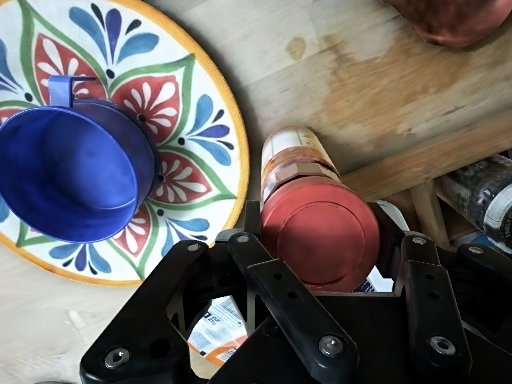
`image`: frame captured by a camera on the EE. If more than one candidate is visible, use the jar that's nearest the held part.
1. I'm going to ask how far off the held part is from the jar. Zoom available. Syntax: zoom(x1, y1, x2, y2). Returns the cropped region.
zoom(220, 110, 420, 310)
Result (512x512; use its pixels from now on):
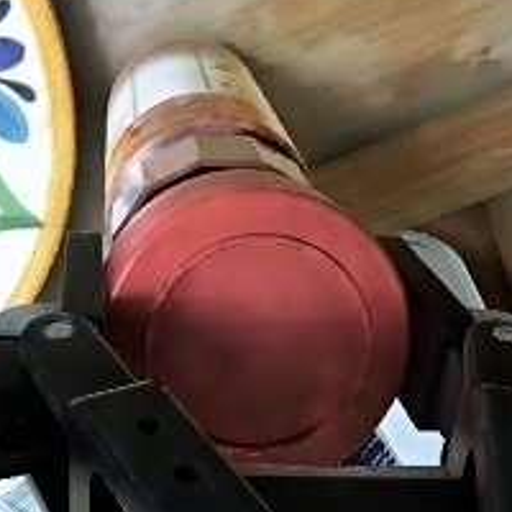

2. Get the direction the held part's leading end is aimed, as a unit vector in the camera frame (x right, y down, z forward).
[-0.01, -0.17, 0.99]

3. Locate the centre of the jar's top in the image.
(222, 264)

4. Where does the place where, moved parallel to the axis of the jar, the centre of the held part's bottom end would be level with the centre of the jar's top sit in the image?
(223, 267)

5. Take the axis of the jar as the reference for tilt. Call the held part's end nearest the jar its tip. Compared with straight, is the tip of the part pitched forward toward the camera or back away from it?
The tip is pitched back away from the camera.

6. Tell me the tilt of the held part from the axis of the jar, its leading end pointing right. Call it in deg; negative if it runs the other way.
-5

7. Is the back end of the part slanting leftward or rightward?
It slants rightward.

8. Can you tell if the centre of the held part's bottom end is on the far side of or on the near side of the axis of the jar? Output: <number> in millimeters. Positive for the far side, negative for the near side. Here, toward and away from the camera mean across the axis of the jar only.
1

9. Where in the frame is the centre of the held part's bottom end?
(237, 311)
